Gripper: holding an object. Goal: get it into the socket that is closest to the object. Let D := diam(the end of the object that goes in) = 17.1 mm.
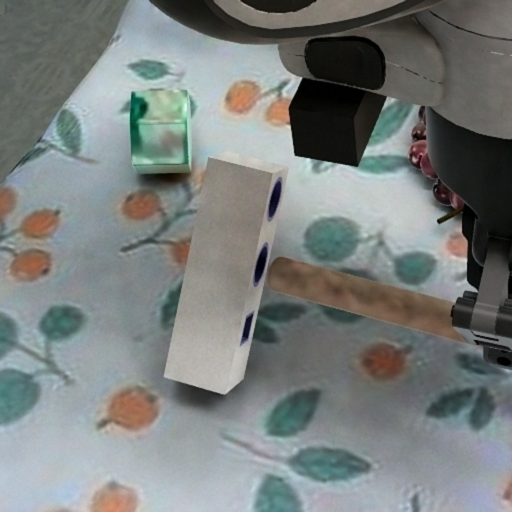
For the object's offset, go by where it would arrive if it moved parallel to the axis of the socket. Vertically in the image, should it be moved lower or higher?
Higher

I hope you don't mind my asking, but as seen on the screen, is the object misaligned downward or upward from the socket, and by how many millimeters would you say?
Downward, 2.3 mm
